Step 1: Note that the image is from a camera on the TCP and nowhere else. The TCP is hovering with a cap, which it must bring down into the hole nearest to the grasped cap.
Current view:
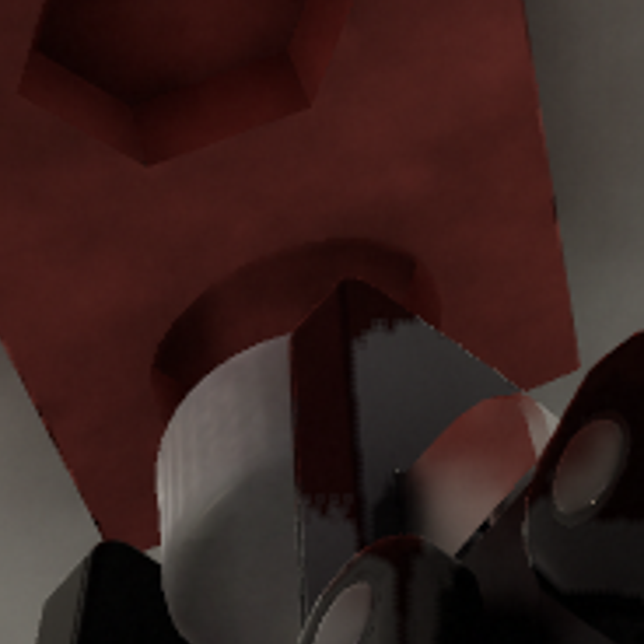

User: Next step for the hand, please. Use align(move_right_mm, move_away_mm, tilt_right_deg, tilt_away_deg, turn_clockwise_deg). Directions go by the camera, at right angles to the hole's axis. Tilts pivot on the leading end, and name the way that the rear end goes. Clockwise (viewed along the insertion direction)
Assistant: align(1.8, 5.1, 7, 15, 0)

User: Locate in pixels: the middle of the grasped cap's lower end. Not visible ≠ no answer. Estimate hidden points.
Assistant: (317, 461)

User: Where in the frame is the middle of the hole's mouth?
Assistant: (300, 349)

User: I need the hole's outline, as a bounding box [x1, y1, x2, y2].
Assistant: [149, 238, 441, 452]

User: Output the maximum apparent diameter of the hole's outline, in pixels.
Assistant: 308

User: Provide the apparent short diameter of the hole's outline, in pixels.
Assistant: 190

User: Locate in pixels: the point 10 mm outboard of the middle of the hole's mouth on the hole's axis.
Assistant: (330, 434)

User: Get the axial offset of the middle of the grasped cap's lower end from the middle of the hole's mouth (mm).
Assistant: 15.5

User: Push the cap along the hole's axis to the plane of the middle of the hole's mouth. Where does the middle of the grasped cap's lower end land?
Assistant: (271, 324)
